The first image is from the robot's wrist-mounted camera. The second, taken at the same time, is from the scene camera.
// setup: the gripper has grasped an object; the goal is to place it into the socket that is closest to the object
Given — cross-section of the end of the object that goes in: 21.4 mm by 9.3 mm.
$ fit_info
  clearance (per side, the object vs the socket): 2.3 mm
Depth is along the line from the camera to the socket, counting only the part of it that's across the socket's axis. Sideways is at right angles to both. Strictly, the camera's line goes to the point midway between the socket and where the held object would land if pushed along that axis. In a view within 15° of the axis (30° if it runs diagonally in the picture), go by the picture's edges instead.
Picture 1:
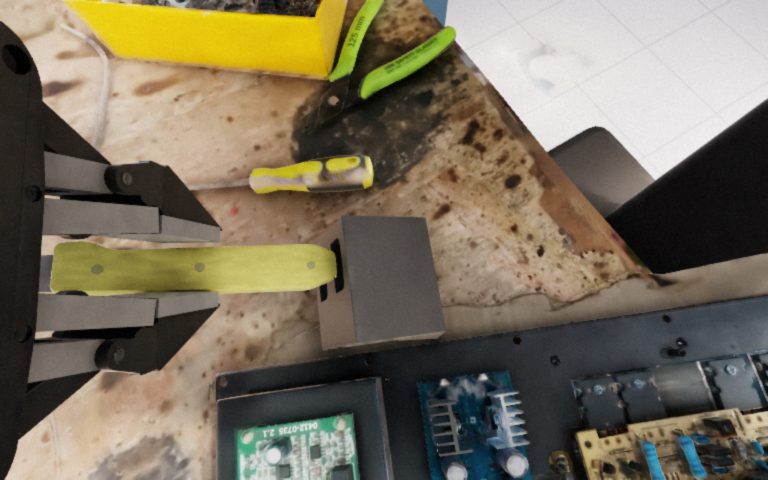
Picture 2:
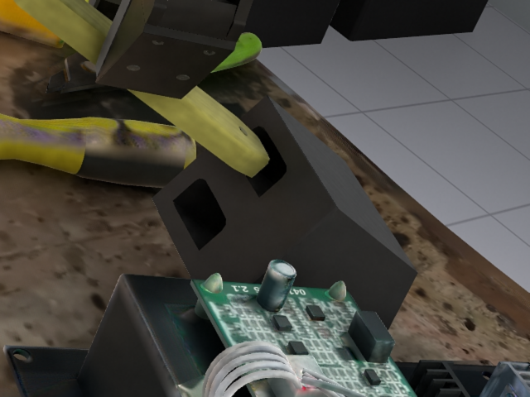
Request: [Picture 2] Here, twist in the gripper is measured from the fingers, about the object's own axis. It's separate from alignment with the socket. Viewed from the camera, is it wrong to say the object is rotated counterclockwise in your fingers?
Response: No
